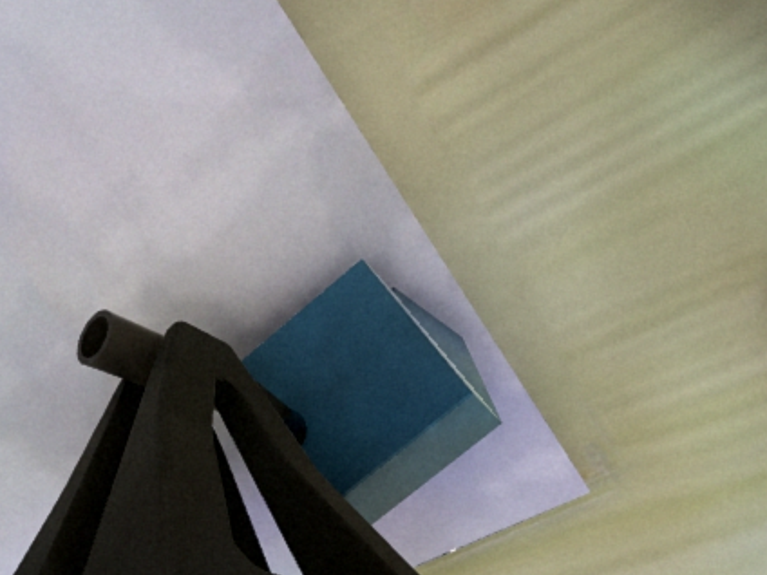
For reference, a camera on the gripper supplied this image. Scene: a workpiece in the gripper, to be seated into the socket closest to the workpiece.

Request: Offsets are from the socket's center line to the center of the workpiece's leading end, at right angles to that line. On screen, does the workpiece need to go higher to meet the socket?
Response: No
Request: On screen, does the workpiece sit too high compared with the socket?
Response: Yes
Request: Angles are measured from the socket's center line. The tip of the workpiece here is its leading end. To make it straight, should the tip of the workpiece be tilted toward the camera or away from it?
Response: The tip should be tilted 11.2° away from the camera.
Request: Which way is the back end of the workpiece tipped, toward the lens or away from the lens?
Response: Away from the lens
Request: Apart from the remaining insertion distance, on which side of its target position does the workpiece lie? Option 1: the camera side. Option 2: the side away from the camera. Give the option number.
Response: 2
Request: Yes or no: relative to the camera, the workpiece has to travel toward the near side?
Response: Yes
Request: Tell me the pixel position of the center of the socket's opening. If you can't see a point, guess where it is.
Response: [285, 432]
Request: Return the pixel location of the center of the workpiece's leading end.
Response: [286, 413]
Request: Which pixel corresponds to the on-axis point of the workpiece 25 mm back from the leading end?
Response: [205, 381]
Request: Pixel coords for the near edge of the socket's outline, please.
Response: [303, 443]
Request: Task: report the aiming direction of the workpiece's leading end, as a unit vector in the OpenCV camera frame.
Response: [0.67, 0.40, 0.63]
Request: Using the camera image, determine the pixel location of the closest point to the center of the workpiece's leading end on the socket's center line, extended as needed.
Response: [284, 432]
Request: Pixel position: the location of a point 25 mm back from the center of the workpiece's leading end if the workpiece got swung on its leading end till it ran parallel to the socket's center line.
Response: [224, 379]
